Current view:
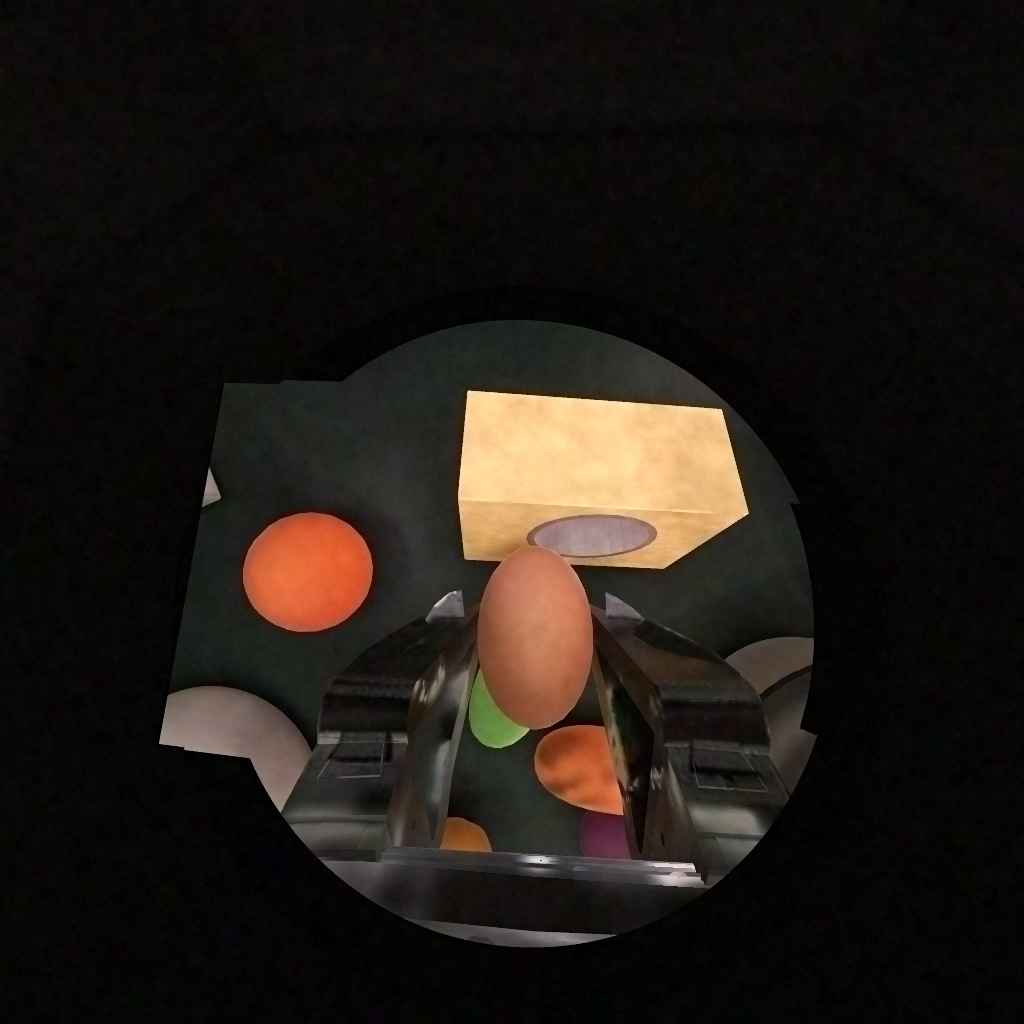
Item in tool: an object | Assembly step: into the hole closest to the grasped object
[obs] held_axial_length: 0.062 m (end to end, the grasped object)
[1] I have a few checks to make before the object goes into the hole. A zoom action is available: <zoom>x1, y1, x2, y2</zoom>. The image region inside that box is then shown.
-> <zoom>300, 390, 720, 810</zoom>
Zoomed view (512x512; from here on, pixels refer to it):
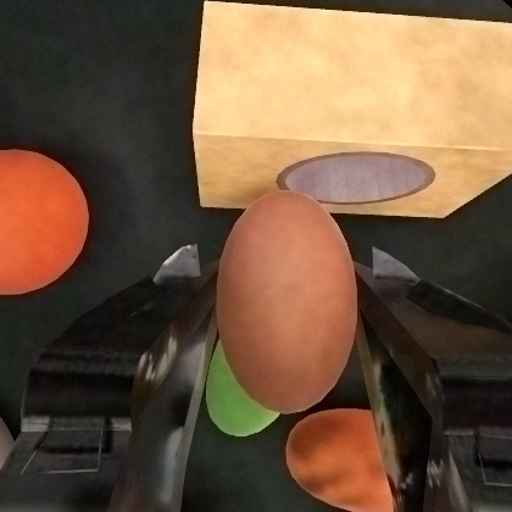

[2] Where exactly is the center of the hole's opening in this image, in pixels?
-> [353, 181]

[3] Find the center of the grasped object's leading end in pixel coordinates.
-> [286, 193]

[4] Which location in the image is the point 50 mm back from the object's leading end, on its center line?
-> [287, 362]

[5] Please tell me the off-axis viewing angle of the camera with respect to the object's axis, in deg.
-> 64 degrees

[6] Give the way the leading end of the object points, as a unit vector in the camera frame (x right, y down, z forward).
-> [0.03, -0.86, 0.52]

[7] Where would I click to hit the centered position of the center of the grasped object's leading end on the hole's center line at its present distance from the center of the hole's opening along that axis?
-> [354, 193]

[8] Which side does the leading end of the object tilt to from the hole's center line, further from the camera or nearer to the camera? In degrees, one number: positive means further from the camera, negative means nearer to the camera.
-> 6

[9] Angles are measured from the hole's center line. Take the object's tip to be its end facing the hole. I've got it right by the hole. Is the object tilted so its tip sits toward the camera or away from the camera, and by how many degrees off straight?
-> Tip away from the camera, 6°

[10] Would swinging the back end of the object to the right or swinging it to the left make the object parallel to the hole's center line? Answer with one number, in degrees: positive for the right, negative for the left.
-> -1
